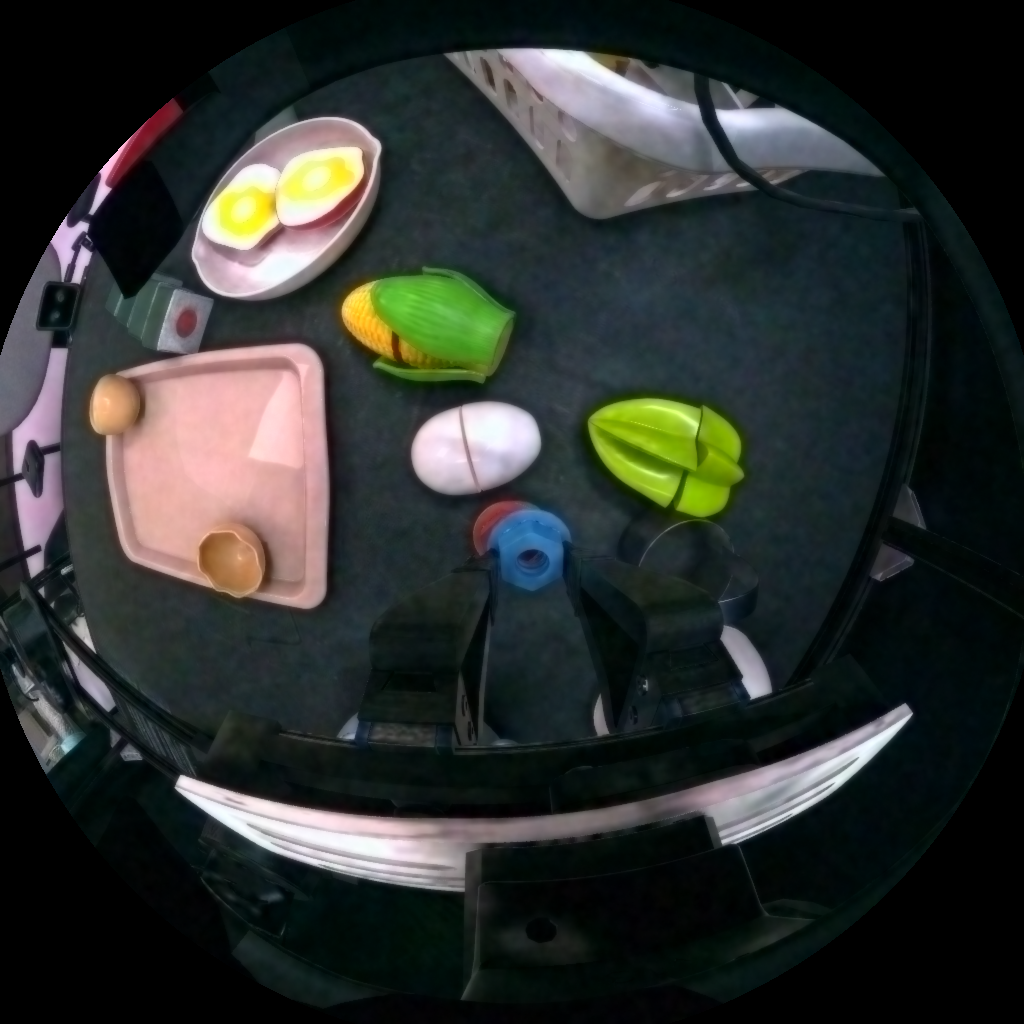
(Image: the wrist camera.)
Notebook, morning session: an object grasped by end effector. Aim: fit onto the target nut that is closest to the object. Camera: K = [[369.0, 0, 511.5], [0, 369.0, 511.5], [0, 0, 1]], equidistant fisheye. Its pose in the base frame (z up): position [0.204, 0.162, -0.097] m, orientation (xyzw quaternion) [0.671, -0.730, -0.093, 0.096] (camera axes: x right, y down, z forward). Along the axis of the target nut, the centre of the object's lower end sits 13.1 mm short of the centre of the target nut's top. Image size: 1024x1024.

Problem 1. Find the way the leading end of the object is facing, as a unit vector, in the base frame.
[0.19, 0.01, -0.98]
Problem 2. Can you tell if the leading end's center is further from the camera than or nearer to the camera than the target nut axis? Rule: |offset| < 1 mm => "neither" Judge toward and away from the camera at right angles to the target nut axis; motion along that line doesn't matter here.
nearer
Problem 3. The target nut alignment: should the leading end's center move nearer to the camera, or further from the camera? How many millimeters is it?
further, 4 mm
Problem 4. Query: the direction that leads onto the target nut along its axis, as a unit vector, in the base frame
[0.00, 0.00, -1.00]
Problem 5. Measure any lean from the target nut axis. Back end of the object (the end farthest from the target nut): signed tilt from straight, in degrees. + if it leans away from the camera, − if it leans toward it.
11.2°
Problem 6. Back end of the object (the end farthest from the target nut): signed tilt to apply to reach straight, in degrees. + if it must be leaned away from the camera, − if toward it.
-11.2°
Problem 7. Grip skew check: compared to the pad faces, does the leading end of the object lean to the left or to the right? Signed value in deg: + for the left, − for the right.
0.6
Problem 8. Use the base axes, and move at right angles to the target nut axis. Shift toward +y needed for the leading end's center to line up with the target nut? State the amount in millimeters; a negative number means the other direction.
8
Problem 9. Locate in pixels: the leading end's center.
x=529, y=545
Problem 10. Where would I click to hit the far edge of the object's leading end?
x=532, y=579
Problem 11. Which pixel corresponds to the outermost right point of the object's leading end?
x=571, y=541
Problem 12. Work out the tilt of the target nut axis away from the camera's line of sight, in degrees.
20.5°
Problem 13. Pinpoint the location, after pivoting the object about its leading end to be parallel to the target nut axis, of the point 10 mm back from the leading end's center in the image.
x=531, y=555
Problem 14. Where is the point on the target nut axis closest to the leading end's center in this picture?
x=510, y=556
